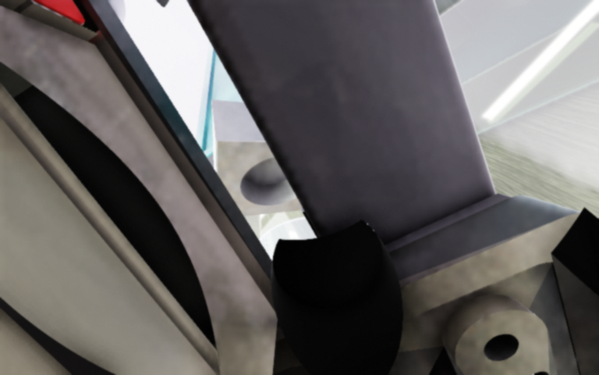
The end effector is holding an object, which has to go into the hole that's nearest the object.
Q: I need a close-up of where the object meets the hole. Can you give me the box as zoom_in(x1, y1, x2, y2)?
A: zoom_in(180, 70, 360, 250)
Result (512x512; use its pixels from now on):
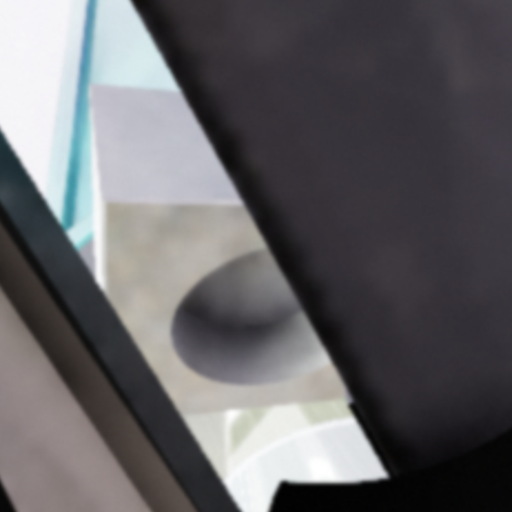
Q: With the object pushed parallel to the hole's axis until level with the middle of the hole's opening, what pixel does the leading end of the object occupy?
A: x=285, y=347
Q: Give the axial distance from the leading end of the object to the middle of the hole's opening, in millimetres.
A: 30 mm
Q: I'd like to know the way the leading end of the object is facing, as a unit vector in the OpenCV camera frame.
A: [-0.28, -0.75, 0.60]
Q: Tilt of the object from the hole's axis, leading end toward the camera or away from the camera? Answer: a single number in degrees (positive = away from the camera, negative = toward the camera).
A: +1
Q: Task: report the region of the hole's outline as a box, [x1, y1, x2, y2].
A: [171, 243, 378, 384]
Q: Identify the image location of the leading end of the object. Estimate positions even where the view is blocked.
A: x=324, y=477
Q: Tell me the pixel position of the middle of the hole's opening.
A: x=279, y=322
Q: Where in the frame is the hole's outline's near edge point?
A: x=257, y=250
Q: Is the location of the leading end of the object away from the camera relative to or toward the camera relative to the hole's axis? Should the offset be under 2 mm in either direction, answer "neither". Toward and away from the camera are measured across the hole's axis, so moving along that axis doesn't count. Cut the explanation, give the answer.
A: Away
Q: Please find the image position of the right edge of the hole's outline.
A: x=379, y=292
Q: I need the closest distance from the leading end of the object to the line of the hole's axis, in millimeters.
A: 9 mm
